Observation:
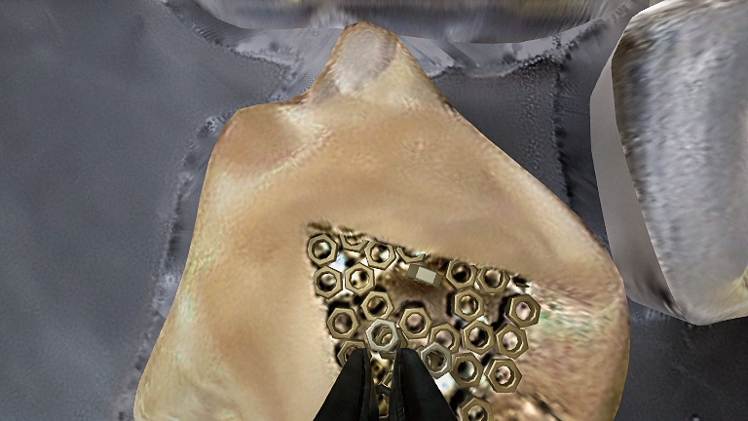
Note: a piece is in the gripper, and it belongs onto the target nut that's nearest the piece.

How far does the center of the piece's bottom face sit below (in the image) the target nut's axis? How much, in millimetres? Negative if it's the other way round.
+0.5

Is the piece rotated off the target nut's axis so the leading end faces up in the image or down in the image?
down

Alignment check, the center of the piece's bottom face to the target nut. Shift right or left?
right

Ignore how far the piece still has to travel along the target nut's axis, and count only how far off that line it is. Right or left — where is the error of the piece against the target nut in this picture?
Left
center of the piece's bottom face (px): (381,404)
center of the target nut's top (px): (396,389)
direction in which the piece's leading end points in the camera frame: [0.02, 0.32, 0.95]
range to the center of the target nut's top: 12.5 cm
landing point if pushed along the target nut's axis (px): (380,390)
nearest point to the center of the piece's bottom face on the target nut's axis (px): (400,402)
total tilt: 7.6°
